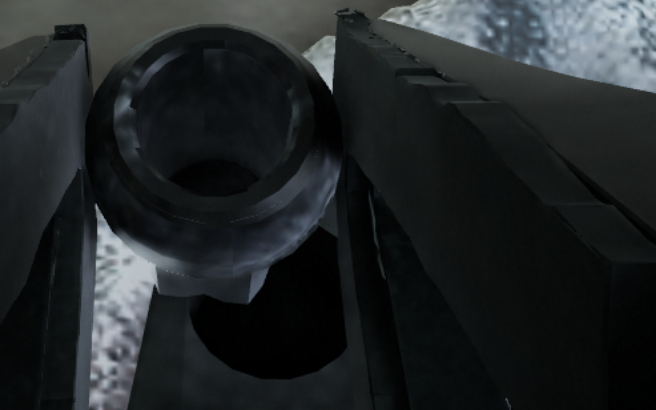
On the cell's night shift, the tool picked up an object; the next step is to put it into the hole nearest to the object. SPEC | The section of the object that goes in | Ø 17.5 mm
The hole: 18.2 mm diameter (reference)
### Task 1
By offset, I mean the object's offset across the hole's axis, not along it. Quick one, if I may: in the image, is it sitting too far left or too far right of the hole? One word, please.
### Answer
left
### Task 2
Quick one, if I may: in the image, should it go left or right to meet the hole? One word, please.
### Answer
right
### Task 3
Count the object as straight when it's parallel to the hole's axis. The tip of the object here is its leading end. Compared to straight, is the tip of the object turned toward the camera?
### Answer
No
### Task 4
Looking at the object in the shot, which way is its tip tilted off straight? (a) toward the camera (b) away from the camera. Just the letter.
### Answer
b
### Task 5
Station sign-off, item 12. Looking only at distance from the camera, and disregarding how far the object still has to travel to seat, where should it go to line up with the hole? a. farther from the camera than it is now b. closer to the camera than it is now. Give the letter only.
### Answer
b
